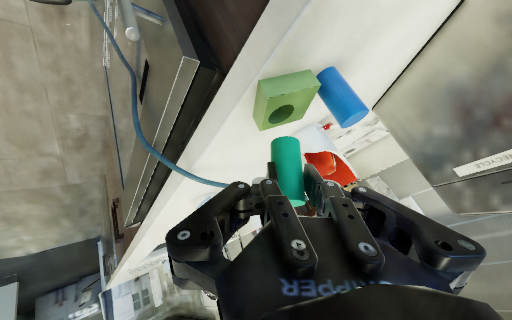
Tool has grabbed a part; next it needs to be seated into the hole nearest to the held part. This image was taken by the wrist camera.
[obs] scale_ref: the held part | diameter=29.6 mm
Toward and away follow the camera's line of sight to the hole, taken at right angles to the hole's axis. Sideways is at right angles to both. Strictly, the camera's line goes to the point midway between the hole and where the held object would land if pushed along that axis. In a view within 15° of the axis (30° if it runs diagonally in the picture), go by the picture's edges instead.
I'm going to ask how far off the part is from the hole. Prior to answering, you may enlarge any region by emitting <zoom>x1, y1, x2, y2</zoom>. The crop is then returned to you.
<zoom>220, 70, 360, 210</zoom>
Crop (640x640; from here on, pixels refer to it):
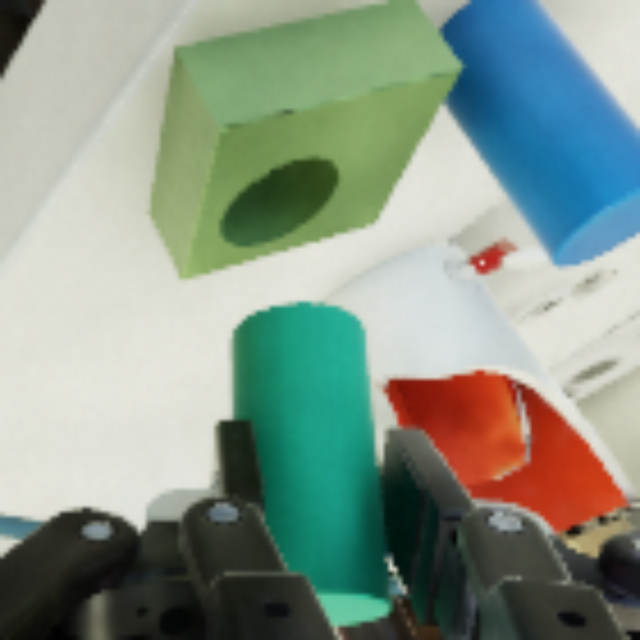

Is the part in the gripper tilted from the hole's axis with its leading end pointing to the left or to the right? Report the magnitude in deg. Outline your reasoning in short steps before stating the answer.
Leading end at [296, 337]
50 mm back along its center line: [309, 557]
If it were straight, that would be at [405, 542]
The difference has a component of 88.5 px to the left
At about 5.06 px/mm, that's 88.5 / 5.06 = 17.5 mm
Its back end leans asin(17.5 / 50) = 20° that way, so its leading end points to the right
Answer: right, 20 degrees

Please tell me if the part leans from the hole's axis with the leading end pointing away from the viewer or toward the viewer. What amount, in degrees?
away, 13 degrees
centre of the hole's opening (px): [279, 204]
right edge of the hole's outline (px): [338, 170]
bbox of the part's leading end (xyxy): [229, 300, 365, 369]
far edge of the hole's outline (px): [292, 231]
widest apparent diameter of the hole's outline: 134 px
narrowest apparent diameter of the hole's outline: 63 px
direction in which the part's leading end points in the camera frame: [0.02, -0.90, 0.43]
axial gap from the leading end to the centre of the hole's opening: 32.0 mm
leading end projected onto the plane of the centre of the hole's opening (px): [237, 224]
